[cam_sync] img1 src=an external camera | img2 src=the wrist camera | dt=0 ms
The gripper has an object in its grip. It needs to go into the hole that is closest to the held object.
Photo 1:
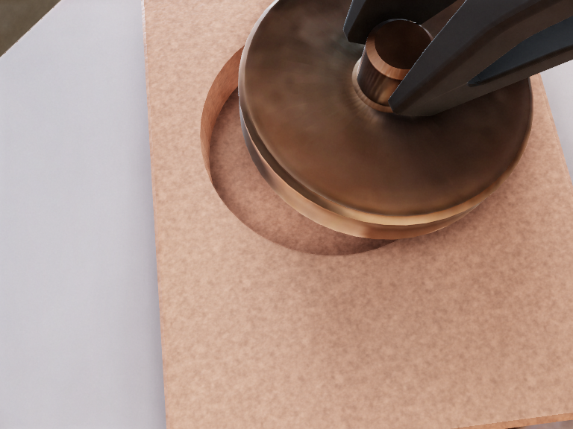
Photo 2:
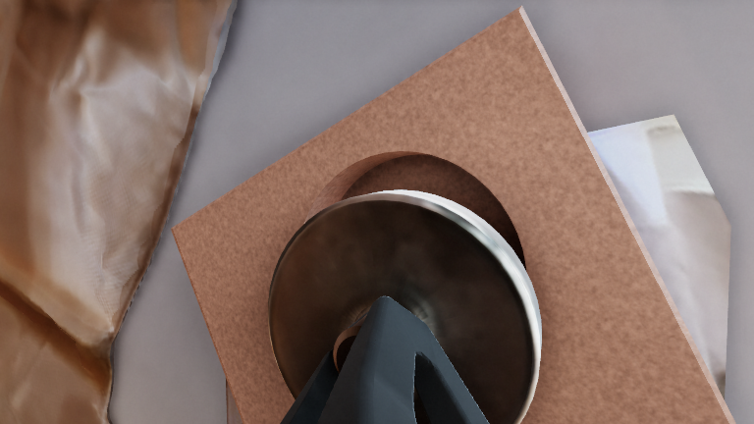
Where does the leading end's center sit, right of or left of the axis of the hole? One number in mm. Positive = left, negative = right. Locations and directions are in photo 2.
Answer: -5
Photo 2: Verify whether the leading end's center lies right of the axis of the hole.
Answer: yes
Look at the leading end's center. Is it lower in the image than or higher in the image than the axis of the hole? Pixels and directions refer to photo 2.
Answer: lower
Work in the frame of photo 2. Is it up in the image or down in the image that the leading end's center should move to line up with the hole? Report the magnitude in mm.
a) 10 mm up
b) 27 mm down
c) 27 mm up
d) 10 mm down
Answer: a
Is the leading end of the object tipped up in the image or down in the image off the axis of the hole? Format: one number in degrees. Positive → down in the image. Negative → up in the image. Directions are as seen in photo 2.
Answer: -2.7
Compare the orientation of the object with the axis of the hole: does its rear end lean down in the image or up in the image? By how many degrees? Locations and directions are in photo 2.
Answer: down, 2.7°
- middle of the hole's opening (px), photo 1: [330, 128]
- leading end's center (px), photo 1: [375, 110]
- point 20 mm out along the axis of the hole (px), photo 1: [335, 90]
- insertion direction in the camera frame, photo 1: [0.01, 0.28, 0.96]
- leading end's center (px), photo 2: [403, 318]
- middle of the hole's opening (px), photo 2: [399, 274]
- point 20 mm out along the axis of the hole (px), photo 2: [368, 289]
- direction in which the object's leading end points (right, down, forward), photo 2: [0.38, -0.11, 0.92]
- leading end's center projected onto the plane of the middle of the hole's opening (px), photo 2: [414, 310]
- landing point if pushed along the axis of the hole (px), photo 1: [371, 123]
